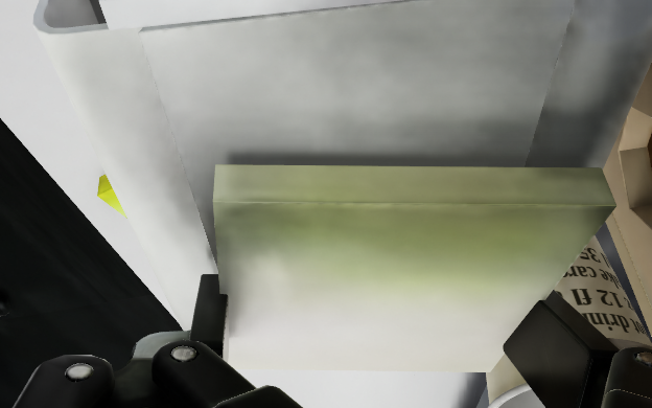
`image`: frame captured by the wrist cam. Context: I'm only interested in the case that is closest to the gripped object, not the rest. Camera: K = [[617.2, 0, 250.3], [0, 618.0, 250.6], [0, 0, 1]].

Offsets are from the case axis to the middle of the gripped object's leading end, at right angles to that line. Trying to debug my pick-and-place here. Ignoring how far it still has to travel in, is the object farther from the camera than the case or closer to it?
Farther

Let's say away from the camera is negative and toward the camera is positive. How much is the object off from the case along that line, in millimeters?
-17.1 mm

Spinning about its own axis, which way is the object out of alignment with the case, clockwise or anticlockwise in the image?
It's out clockwise.

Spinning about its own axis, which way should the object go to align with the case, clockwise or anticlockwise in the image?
It should go anticlockwise.

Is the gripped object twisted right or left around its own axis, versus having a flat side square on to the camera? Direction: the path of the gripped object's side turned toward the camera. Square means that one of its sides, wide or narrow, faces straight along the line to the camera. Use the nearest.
Right
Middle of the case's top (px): (365, 214)
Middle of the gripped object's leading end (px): (376, 270)
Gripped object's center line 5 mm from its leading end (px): (378, 287)
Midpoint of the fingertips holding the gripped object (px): (363, 295)
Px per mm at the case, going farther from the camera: 2.6
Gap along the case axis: 4.8 mm
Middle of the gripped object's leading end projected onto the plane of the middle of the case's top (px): (374, 255)
